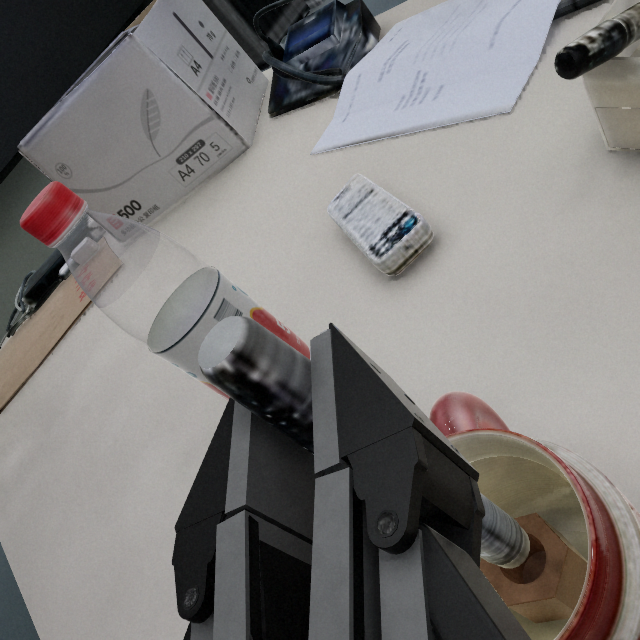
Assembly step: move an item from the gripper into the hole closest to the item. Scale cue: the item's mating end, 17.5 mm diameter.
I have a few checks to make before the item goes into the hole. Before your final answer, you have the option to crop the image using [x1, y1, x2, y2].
[460, 500, 600, 640]
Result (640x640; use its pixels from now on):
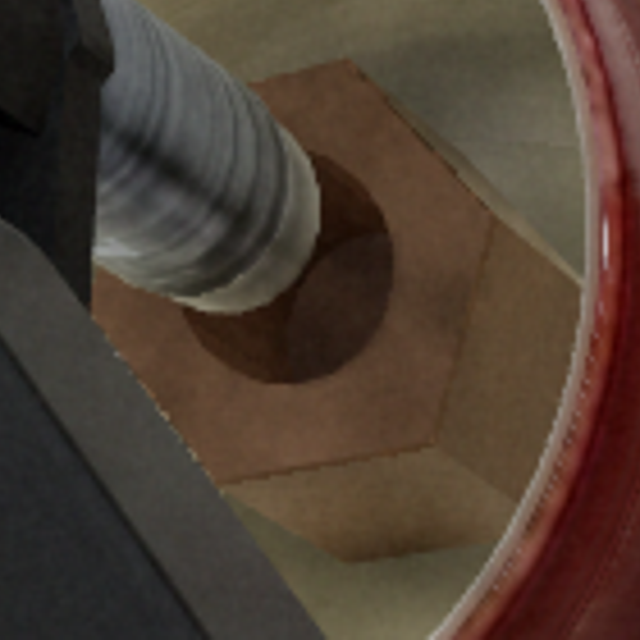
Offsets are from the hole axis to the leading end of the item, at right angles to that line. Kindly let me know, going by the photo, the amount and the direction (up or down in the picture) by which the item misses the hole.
Down, 4.8 mm
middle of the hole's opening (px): (280, 263)
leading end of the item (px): (231, 214)
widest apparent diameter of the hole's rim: 236 px
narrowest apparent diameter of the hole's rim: 218 px
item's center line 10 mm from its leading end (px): (175, 175)
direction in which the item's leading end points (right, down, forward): [0.62, 0.53, 0.57]
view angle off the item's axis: 28.0 degrees
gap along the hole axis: 22.9 mm
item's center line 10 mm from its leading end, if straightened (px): (172, 171)
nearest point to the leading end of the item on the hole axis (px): (156, 173)
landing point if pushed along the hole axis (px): (355, 303)
